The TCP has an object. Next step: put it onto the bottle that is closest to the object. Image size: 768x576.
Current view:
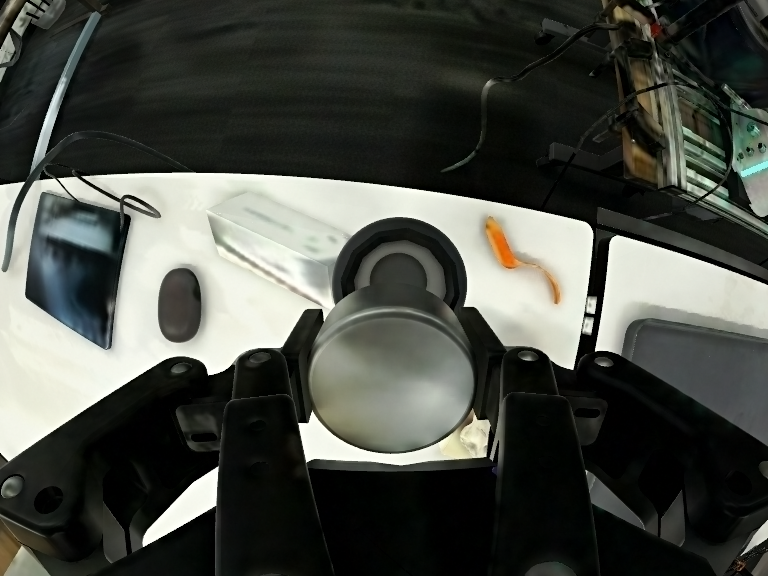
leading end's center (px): [391, 353]
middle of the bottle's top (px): [400, 287]
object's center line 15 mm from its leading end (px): [391, 376]
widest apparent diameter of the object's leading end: 147 px
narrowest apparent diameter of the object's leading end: 130 px
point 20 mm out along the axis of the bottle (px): [401, 289]
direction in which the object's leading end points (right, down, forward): [0.03, -0.27, 0.96]
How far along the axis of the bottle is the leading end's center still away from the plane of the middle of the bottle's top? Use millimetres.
Unclear from nearly end-on: probably 2 to 15 mm. A look from the side would settle it.
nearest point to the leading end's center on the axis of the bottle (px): [400, 288]
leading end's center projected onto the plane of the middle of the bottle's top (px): [392, 347]
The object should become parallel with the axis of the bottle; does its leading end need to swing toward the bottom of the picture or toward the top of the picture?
down
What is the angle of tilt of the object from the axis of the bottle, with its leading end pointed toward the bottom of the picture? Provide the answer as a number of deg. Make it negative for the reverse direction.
-14
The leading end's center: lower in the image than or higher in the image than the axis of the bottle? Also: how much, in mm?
22.0 mm lower
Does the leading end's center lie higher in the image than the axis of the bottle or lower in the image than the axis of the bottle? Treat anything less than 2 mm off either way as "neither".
lower
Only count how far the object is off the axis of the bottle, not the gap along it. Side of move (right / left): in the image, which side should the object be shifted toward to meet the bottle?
Right
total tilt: 14 degrees
